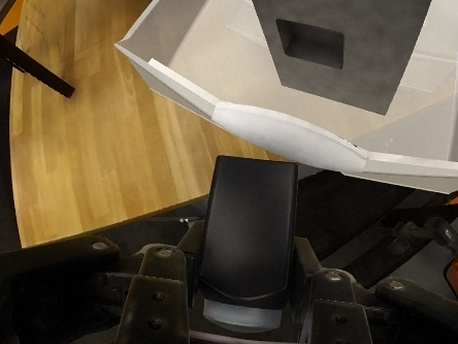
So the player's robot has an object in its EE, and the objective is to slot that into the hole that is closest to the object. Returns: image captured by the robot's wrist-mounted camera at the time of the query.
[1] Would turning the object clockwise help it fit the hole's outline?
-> No.
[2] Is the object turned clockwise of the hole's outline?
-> Yes.
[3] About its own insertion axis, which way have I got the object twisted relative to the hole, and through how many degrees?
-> Clockwise, through 6 degrees.
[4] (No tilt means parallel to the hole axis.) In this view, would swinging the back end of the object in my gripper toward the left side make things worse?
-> No
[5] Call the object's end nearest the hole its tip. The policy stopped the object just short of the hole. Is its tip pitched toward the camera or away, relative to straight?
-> Its tip is pitched away from the camera.
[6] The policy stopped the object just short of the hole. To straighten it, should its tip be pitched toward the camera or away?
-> Its tip should be pitched toward the camera.
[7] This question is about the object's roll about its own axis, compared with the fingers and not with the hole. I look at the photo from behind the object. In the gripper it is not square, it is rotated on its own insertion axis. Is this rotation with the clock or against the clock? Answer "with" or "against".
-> against
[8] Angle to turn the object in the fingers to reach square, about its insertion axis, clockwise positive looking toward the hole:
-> +8°
